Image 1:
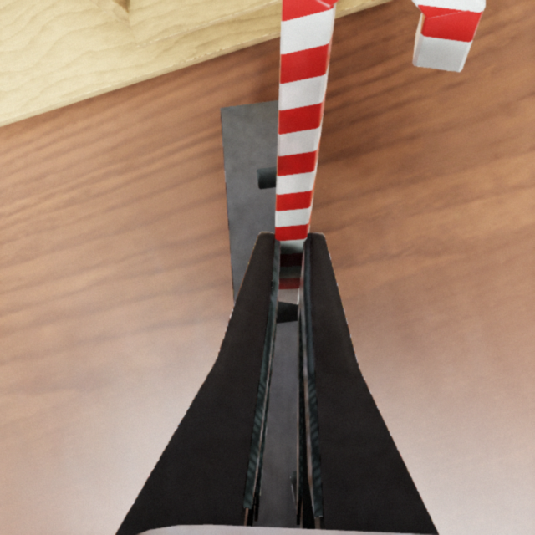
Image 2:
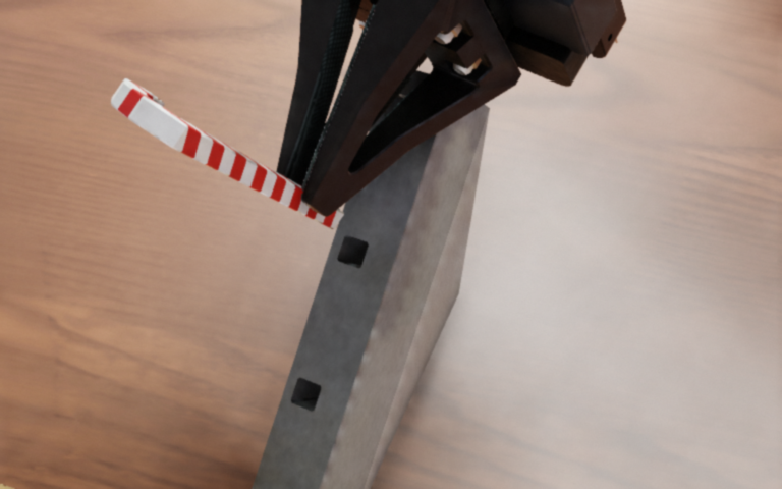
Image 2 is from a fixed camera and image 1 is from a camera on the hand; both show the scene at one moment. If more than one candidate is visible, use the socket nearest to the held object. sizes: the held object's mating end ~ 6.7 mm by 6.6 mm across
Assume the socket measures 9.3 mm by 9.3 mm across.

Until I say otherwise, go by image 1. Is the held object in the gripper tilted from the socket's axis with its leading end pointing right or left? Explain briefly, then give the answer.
Leading end at (288, 291)
50 mm back along its center line: (297, 165)
If it were straight, that would be at (271, 145)
The difference has a component of 23.7 px right
At about 5.54 px/mm, that's 23.7 / 5.54 = 4.3 mm
Its rear end leans asin(4.3 / 50) = 5° that way, so its leading end points left
=> Left
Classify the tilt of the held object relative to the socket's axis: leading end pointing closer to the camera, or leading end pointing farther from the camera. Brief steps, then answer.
If it were straight, the held object would be seen about 32° from end-on
It's seen about 27° from end-on
Its rear end leans 32 - 27 = 5° closer to the camera, so its leading end points farther from the camera
=> Farther
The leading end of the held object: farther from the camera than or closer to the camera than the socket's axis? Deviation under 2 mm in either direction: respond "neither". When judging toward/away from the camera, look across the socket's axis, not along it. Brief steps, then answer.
Image 1: leading end at (288, 291), socket at (288, 307)
Image 2: leading end at (332, 216), socket at (352, 251)
Let g be the gap along the axis, d the offset away from image 1's camera, and s the offset to the right in image 1
s ≈ 0.5 mm
In image 1 it looks 4.0 mm out along the axis: 0.52 g + 0.86 d = 4.0
In image 2 it looks -9.7 mm across the axis (down is positive): 0.99 d - 0.14 s = -9.7
Solving: g = 23.8 mm, d = -9.7 mm
=> Closer
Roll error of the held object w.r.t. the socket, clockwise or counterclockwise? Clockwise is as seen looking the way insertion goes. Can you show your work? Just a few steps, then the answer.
Across its leading end, its midline runs from (274, 289) to (301, 293)
Matched to the socket, that would run from (274, 292) to (301, 290)
So it's rolled about 16° clockwise
=> Clockwise
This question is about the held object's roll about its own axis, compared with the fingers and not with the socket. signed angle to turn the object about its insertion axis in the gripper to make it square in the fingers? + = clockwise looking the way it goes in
-8°
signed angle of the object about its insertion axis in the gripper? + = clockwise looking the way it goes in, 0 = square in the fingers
+8°
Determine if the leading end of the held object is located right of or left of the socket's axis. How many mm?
Right, 0.5 mm
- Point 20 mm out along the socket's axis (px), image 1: (283, 268)
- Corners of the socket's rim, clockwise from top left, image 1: (270, 296), (302, 292), (306, 319), (273, 323)
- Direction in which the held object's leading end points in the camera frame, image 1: [-0.01, 0.48, 0.88]
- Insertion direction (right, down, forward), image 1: [0.09, 0.57, 0.82]
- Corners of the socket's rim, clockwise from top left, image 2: (345, 234), (369, 243), (360, 269), (336, 260)
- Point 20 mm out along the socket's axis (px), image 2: (329, 246)
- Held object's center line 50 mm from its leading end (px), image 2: (253, 174)
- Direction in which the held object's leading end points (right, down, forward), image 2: [0.39, 0.21, 0.90]
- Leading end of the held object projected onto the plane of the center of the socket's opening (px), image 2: (360, 224)
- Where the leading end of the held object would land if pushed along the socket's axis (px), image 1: (293, 337)
